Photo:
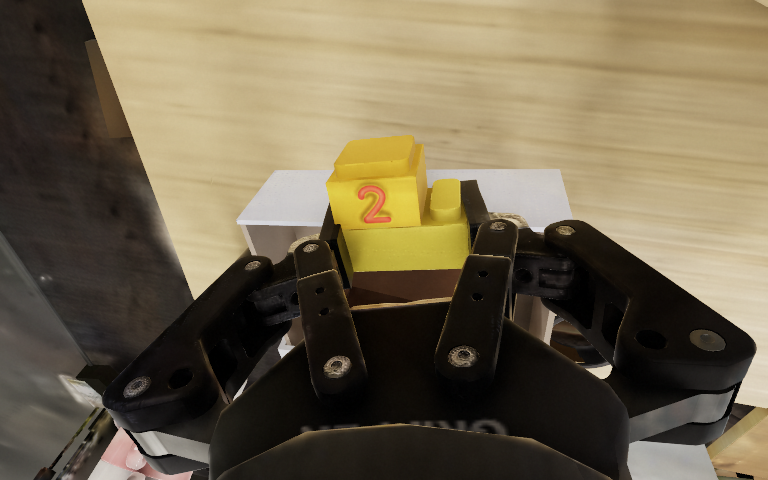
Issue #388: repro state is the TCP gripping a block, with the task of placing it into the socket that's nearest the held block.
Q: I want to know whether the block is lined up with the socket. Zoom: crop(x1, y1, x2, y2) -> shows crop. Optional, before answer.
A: crop(240, 110, 610, 480)
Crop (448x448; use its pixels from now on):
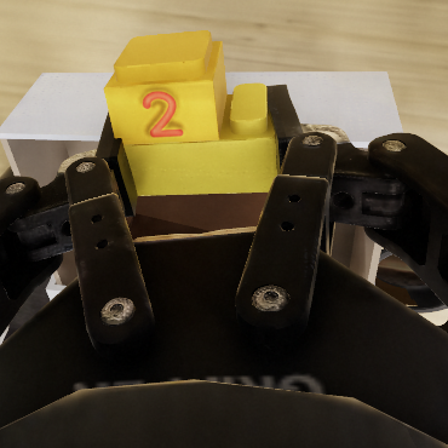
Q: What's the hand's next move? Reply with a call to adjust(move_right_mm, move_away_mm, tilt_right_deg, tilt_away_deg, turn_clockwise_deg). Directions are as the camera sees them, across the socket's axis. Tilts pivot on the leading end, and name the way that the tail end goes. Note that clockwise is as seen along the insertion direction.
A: adjust(1.0, -4.8, 18, -6, 1)
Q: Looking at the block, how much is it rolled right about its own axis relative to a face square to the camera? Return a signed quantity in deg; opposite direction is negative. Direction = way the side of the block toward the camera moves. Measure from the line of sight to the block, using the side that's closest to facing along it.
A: -10
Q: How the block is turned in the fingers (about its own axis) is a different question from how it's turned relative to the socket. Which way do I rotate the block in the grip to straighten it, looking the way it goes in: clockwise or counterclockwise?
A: counterclockwise
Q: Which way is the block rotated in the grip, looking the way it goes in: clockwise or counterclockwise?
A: clockwise
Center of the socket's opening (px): [185, 258]
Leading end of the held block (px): [206, 167]
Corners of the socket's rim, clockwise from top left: [132, 212], [250, 240], [245, 311], [110, 279]
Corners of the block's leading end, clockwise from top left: [147, 146], [277, 140], [278, 192], [128, 196]
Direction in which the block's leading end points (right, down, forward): [0.14, 0.85, 0.51]
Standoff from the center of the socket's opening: 43.5 mm
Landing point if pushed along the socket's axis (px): [185, 248]
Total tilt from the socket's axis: 19 deg
